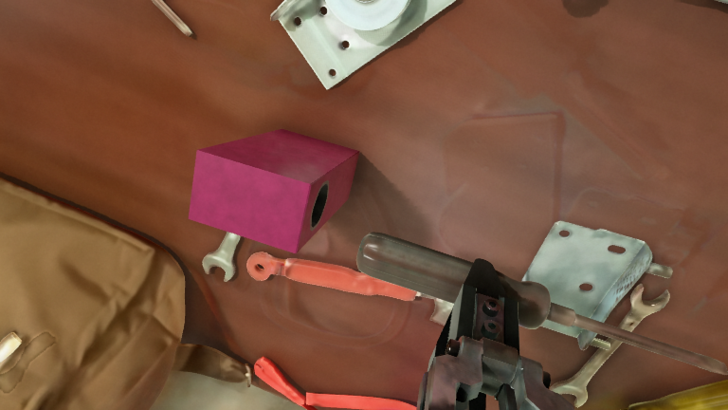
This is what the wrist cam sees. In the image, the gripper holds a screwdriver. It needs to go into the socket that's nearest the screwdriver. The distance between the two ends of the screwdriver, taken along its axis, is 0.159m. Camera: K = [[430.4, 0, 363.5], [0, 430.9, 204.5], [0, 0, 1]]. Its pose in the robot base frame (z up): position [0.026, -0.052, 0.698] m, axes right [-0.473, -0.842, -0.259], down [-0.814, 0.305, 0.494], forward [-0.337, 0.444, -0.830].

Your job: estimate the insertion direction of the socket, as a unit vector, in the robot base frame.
[0.64, 0.77, 0.00]
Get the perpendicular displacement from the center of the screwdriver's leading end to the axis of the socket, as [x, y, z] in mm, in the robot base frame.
[5.9, -4.9, -12.8]
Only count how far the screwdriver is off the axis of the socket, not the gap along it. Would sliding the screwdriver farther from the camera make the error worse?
No
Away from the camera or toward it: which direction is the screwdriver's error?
Toward the camera.
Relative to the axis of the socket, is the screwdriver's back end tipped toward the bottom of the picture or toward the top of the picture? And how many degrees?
0°
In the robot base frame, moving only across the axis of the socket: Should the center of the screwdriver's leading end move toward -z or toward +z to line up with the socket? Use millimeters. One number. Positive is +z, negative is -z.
-12.8
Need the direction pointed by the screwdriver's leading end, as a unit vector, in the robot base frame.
[0.64, 0.77, -0.02]
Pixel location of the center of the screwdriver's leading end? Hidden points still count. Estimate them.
[359, 249]
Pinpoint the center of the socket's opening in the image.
[319, 205]
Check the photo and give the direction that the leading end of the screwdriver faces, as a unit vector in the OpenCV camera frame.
[-0.95, -0.29, 0.14]
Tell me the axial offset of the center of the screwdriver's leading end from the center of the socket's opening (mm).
25.3 mm
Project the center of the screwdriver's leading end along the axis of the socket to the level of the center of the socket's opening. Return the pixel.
[308, 232]
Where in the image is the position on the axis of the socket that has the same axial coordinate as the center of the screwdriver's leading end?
[369, 220]
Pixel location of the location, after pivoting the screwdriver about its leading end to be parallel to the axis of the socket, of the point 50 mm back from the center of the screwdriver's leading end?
[466, 283]
